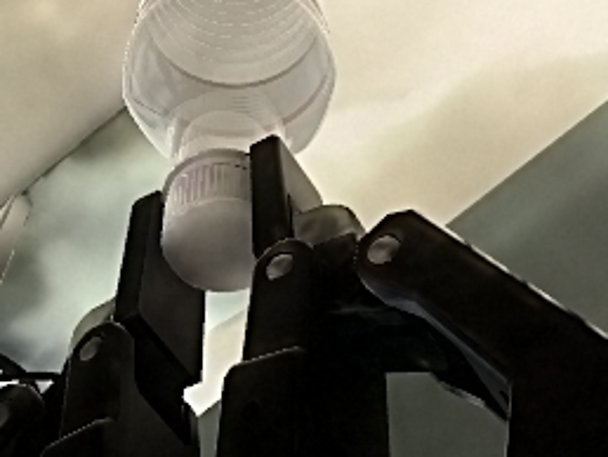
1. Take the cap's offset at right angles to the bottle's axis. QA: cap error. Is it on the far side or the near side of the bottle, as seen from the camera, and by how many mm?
Near side, 3.7 mm
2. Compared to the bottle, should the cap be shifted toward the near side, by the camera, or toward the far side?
Toward the far side, 3.7 mm.
